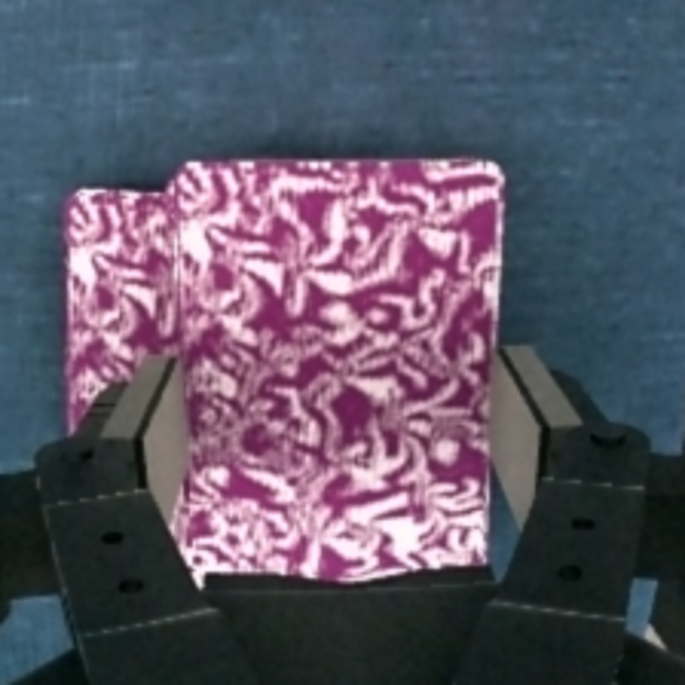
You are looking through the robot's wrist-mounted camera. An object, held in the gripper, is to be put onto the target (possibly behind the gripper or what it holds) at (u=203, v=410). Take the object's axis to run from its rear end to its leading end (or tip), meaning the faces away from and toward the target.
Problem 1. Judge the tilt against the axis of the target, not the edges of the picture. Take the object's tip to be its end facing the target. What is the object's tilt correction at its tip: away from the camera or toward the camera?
The tip needs 5° away from the camera.

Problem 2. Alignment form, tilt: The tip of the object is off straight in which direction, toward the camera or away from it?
The tip is off straight by 5° toward the camera.

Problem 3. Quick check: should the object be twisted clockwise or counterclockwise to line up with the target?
clockwise

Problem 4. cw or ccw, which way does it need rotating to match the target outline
cw

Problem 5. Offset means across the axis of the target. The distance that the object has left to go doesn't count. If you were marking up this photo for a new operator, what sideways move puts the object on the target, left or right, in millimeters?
Left, 25.7 mm

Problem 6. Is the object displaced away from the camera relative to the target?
No
